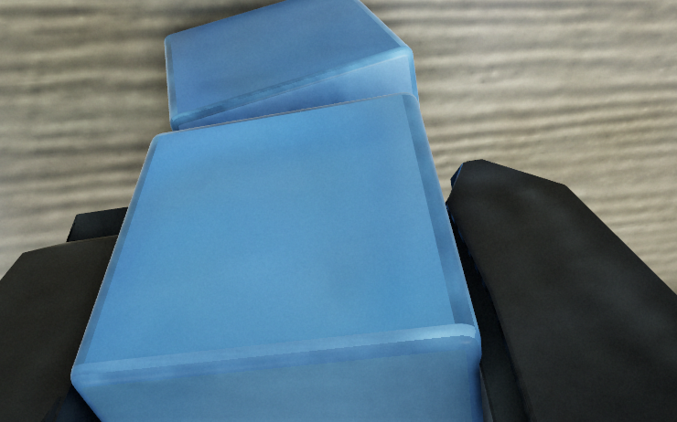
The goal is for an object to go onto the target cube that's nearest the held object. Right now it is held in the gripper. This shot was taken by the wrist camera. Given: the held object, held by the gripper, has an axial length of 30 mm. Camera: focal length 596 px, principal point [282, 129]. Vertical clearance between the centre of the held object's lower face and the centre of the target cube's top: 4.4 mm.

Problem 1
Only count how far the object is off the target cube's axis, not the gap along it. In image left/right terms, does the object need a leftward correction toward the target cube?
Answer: No
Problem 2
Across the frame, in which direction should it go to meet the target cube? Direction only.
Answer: right
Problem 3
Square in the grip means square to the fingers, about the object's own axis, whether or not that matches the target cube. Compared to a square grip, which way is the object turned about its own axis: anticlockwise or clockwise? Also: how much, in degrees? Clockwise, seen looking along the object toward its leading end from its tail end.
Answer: 0°
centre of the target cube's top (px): [318, 184]
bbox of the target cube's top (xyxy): [166, 43, 440, 302]
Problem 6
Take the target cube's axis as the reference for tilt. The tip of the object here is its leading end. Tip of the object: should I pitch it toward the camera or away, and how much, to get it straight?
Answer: Away, 3°
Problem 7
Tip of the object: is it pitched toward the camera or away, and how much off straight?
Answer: Toward, 3°
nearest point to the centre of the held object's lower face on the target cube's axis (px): [327, 204]
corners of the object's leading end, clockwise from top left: [149, 131], [415, 85], [436, 266], [222, 293]
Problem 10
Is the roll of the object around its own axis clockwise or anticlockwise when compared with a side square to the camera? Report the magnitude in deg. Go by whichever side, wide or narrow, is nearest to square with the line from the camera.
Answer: anticlockwise, 12°
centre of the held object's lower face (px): [304, 204]
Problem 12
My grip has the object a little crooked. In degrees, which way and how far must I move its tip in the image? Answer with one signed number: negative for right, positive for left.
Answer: 15°
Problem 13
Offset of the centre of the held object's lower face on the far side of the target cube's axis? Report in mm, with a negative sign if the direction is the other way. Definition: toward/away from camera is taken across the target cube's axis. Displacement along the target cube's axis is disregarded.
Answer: -1
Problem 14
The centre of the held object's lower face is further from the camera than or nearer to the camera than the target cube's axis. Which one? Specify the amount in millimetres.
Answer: nearer, 1 mm
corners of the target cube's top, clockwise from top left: [166, 120], [415, 43], [440, 236], [238, 302]
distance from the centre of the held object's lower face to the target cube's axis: 3 mm
